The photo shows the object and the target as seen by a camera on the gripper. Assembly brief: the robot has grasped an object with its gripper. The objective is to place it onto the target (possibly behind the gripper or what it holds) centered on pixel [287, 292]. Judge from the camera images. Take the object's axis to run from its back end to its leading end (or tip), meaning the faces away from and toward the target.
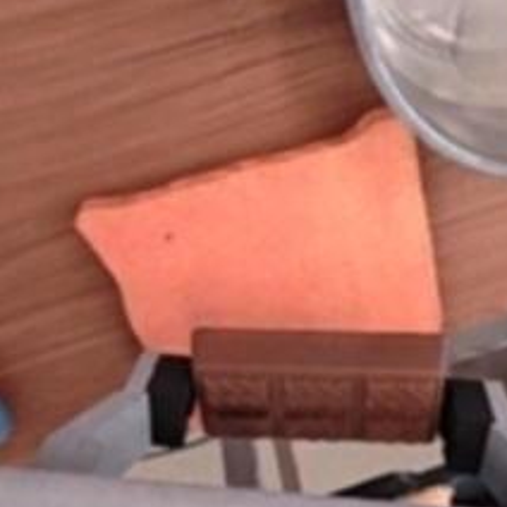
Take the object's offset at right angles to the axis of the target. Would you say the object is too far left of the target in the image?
No

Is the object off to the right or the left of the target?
It's off to the right.

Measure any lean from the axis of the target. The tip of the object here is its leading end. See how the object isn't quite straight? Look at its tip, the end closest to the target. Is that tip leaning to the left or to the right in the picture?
Right

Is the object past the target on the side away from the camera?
No

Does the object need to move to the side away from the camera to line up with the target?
Yes

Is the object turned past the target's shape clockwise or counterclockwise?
clockwise
